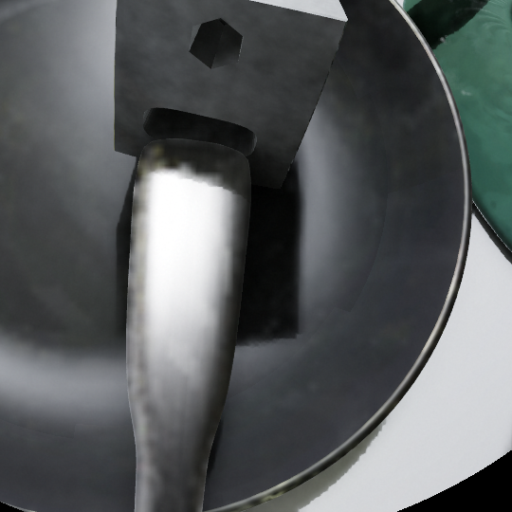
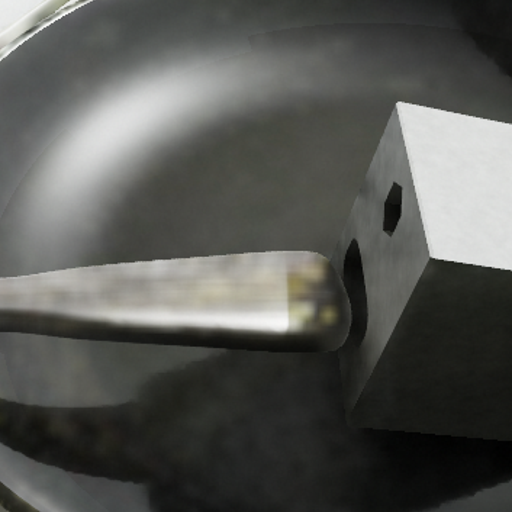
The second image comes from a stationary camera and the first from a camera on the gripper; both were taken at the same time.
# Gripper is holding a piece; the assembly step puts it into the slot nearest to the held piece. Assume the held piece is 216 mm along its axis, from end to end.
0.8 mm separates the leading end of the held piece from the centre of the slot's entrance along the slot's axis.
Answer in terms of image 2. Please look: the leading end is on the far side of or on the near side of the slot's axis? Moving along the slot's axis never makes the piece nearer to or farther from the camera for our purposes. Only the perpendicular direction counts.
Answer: Far side

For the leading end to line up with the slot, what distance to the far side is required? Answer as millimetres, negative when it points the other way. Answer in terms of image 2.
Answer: -1.6

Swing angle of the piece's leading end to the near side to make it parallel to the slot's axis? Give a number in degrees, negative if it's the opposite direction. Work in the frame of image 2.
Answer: 2.8

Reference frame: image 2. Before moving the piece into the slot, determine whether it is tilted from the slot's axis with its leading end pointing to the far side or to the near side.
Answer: Far side

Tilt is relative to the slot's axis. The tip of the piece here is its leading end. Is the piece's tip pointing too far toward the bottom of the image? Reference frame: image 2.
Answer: No

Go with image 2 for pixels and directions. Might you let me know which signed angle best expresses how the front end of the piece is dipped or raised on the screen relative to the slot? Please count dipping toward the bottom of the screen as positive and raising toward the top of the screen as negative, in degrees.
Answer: -8.2°

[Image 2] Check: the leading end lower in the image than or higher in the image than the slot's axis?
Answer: Lower
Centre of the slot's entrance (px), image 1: (198, 134)
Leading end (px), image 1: (196, 144)
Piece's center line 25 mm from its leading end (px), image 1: (188, 248)
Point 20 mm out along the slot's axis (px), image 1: (177, 207)
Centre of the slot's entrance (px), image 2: (354, 292)
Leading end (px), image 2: (347, 300)
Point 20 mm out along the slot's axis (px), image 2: (254, 278)
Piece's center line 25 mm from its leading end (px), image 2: (220, 302)
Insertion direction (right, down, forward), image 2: [0.94, 0.16, 0.31]
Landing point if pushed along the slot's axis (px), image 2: (351, 300)
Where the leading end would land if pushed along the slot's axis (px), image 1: (197, 141)
